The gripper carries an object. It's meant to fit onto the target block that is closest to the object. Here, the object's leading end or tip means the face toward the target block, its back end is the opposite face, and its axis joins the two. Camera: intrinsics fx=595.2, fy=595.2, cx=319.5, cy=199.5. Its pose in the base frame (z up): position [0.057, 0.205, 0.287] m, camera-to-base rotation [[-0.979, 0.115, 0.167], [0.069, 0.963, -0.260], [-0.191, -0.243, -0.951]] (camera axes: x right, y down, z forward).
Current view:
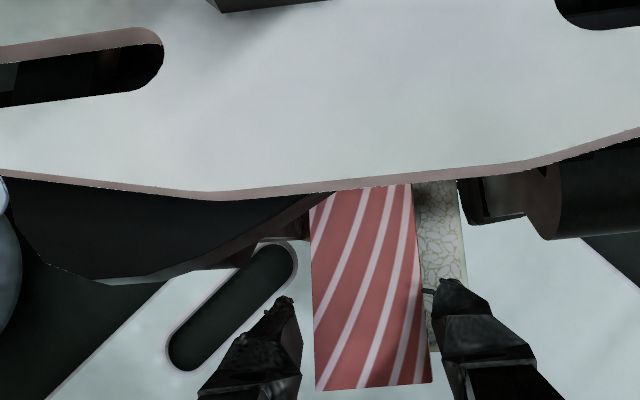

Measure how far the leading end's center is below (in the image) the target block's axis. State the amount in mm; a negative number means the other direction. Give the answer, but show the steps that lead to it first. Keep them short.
Leading end at (367, 229), target block at (390, 214)
Gap along the axis ≈ 7.7 mm
Pushed straight on, it lands at (370, 235)
Its miss has a component of 20.2 px down in the image
Scale that way ≈ 3.75 px/mm
Offset = 20.2 / 3.75 = 5.4 mm
So: 5.4
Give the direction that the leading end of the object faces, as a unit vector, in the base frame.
[0.00, 0.10, -1.00]
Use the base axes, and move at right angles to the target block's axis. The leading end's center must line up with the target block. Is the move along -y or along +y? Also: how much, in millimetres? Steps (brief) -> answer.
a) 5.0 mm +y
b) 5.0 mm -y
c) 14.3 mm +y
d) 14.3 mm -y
Move right ≈ 5.2 mm, along [-1.00, 0.07, 0.00]
Move down in the image ≈ -5.4 mm, along [0.07, 1.00, 0.00]
y: 5.2 × 0.07 + -5.4 × 1.0 = -5.0 mm
So: b
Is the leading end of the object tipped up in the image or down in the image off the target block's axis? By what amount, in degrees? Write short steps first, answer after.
Leading end at (367, 229)
10 mm back along its center line: (361, 217)
If it were straight, that would be at (362, 221)
The difference has a component of 4.0 px up in the image
At about 4.19 px/mm, that's 4.0 / 4.19 = 1.0 mm
Its back end leans asin(1.0 / 10) = 6° that way, so its leading end points down in the image
So: 6° down
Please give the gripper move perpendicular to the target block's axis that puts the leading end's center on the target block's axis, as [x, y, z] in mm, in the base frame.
[-5.6, -5.0, 0.0]
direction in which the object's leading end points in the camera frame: [0.20, 0.33, 0.92]
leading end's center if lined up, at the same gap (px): (387, 207)
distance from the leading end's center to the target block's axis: 7.5 mm
